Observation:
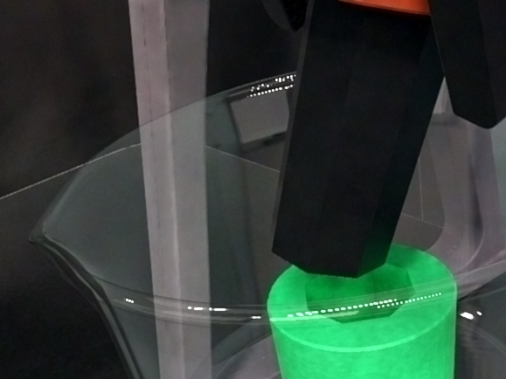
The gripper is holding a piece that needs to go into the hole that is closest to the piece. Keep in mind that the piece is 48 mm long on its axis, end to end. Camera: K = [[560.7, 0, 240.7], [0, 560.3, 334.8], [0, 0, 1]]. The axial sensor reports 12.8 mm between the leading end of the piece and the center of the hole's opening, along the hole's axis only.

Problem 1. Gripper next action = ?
Swing the piece's upper end 18 deg left, pivoting on its lower end. Shift the piece 5.1 mm right and 4.3 mm away from the camera. Then guide it straight in.
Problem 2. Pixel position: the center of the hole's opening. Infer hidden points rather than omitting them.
(357, 289)
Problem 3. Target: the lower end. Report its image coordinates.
(325, 247)
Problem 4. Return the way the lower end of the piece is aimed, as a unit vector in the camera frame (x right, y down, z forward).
[-0.12, 0.78, 0.62]
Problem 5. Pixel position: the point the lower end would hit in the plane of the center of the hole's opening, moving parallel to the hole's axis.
(332, 304)
